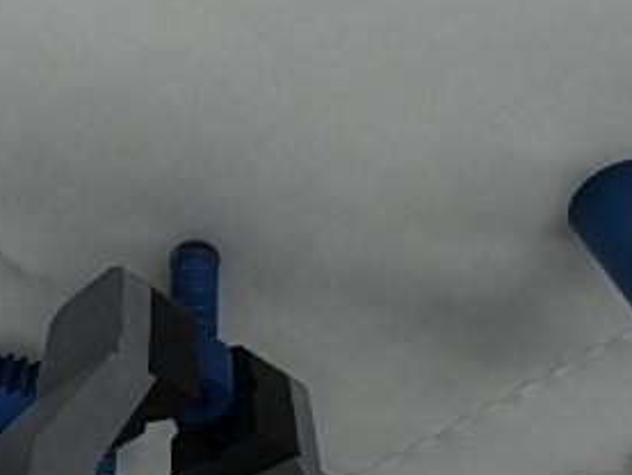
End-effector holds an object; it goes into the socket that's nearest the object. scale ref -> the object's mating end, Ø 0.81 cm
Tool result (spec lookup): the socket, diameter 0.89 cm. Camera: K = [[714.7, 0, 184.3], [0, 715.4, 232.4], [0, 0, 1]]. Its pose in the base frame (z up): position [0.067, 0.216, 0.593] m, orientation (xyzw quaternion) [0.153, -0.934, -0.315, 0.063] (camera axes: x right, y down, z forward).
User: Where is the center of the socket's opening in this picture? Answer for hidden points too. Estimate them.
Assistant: (194, 261)

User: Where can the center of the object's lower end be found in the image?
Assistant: (195, 264)

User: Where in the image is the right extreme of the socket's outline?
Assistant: (219, 259)

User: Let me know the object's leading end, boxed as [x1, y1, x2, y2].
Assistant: [172, 248, 218, 280]

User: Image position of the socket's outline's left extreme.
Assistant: (169, 262)

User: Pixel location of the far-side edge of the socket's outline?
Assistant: (195, 280)

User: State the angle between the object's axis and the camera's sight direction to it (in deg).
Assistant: 45

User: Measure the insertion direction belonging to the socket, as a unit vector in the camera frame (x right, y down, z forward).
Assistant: [-0.02, -0.61, 0.79]

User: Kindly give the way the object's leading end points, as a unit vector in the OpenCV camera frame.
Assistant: [0.04, -0.68, 0.73]

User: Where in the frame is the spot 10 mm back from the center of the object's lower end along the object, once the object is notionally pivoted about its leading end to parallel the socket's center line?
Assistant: (197, 303)

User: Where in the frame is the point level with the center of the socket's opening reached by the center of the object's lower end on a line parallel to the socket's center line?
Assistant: (195, 261)

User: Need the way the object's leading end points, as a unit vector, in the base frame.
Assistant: [-0.03, -0.11, -0.99]

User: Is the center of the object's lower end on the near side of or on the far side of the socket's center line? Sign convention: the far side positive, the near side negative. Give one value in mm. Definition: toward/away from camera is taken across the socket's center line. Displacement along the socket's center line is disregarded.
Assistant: 0

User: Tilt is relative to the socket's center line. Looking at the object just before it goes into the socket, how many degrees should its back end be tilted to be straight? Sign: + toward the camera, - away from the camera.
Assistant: +5°

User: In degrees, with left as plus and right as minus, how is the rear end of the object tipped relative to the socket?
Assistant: +4°

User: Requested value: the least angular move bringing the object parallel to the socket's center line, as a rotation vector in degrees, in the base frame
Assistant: [6, -2, 0]

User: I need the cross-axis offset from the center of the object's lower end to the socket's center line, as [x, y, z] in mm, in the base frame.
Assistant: [0.1, 0.0, 0.0]

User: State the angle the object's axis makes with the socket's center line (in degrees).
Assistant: 6
